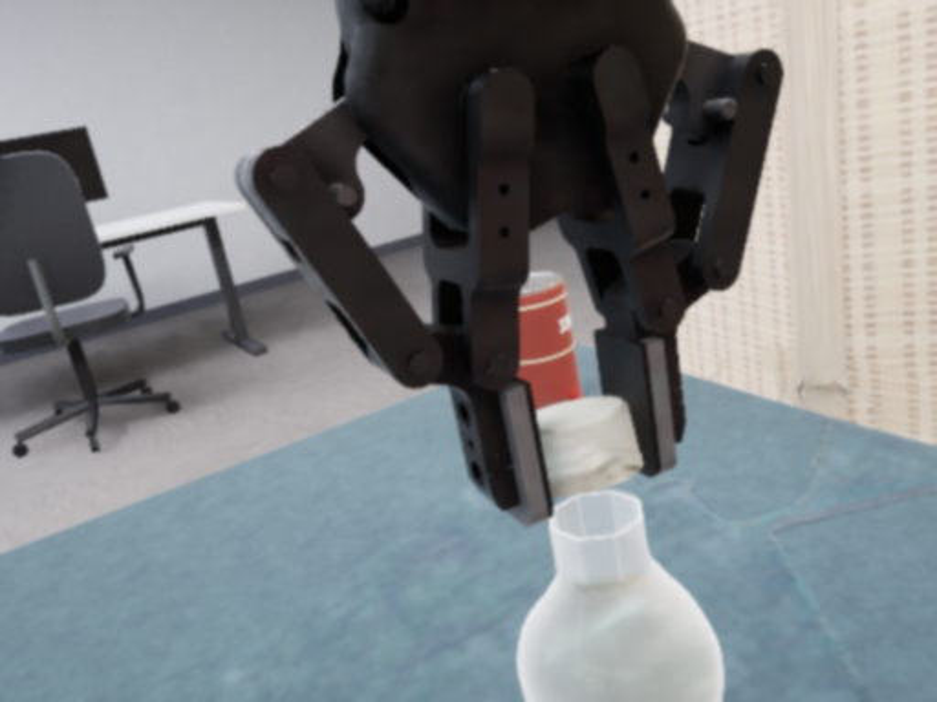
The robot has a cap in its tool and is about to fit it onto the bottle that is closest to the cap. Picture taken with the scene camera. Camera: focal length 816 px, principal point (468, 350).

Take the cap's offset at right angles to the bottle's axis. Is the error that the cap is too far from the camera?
Yes
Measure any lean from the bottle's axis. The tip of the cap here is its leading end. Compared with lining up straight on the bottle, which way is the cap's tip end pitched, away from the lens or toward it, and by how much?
Toward the lens, 10°
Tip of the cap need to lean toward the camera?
No
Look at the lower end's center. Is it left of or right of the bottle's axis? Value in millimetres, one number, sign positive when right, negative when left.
-1.5
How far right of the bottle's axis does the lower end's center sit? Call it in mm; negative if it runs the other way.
-1.5
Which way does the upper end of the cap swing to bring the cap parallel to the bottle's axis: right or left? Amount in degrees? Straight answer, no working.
4 degrees right
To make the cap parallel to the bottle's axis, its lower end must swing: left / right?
Left
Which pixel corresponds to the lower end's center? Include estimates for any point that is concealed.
(583, 474)
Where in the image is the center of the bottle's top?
(595, 514)
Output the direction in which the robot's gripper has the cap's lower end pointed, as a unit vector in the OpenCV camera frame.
[0.25, 0.96, 0.12]
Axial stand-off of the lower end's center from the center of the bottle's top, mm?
10.9 mm
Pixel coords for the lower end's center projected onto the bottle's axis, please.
(589, 477)
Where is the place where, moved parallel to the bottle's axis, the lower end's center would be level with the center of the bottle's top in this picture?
(589, 510)
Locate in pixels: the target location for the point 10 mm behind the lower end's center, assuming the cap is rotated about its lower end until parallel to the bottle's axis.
(577, 439)
